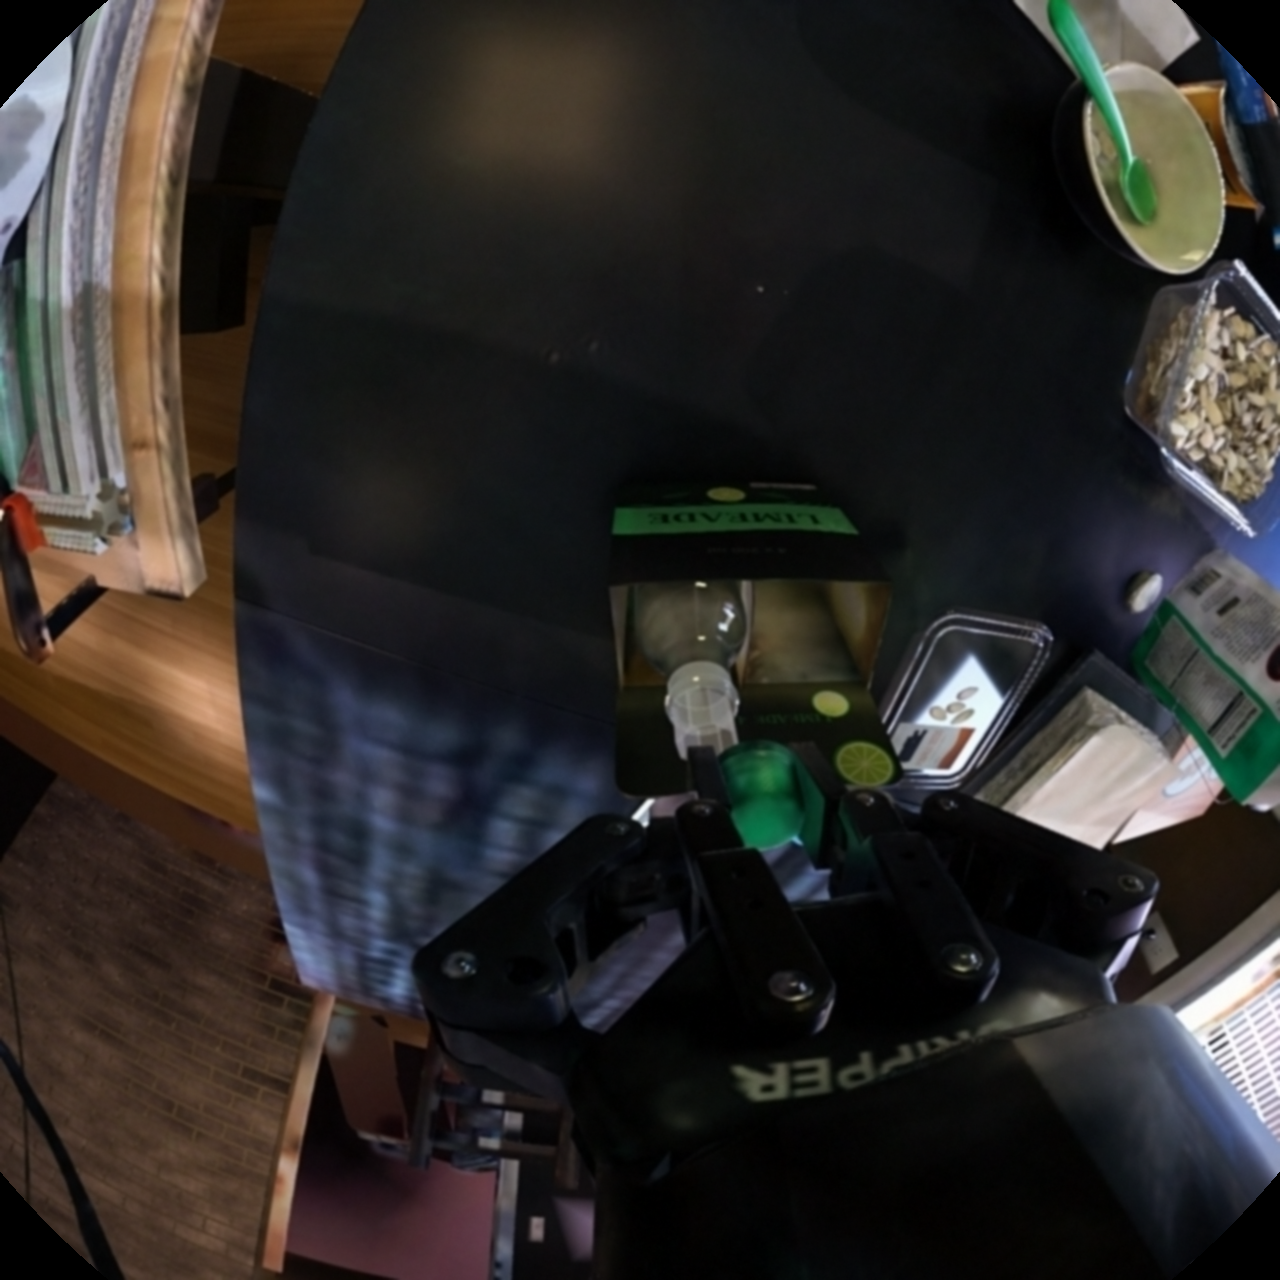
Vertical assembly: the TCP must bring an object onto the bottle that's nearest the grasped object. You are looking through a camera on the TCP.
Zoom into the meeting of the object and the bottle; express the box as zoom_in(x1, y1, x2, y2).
zoom_in(570, 640, 830, 900)
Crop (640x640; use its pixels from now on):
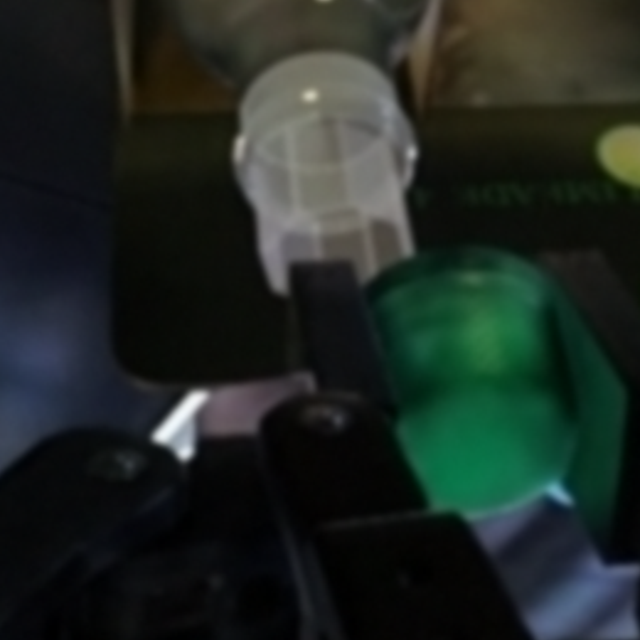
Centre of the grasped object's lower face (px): [447, 320]
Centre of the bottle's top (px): [339, 256]
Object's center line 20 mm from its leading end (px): [471, 454]
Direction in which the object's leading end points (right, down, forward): [0.00, -0.57, 0.82]
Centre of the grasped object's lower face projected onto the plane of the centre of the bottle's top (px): [423, 202]
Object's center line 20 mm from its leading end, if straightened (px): [473, 455]
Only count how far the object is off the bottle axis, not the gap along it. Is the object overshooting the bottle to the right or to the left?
right
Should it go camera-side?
No.
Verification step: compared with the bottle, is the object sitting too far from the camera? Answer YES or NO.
NO
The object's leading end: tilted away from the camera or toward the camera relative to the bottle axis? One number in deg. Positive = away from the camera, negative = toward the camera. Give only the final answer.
1
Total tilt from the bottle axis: 1 deg
